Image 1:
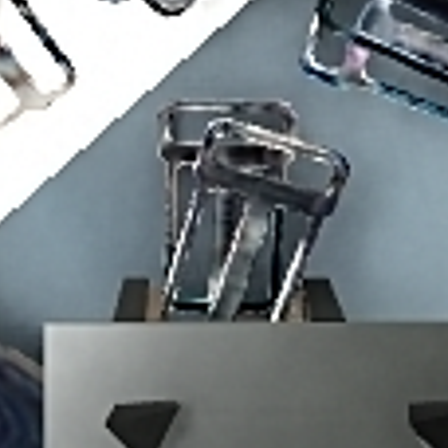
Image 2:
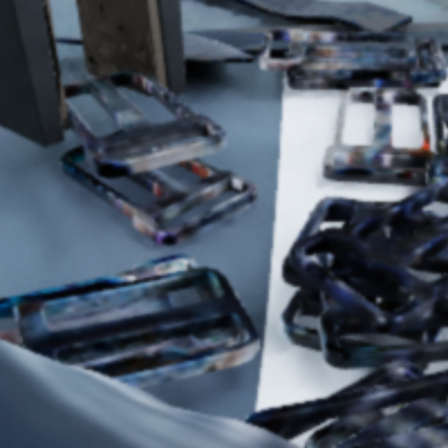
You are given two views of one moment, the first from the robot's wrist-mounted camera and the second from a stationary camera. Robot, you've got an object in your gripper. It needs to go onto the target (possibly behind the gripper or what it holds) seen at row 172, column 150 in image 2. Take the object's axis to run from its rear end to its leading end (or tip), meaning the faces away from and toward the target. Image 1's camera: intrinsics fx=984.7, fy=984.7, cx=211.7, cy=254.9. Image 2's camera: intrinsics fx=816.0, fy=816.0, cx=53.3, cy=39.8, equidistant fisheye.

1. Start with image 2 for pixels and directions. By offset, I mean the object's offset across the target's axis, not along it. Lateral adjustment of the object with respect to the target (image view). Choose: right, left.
Right
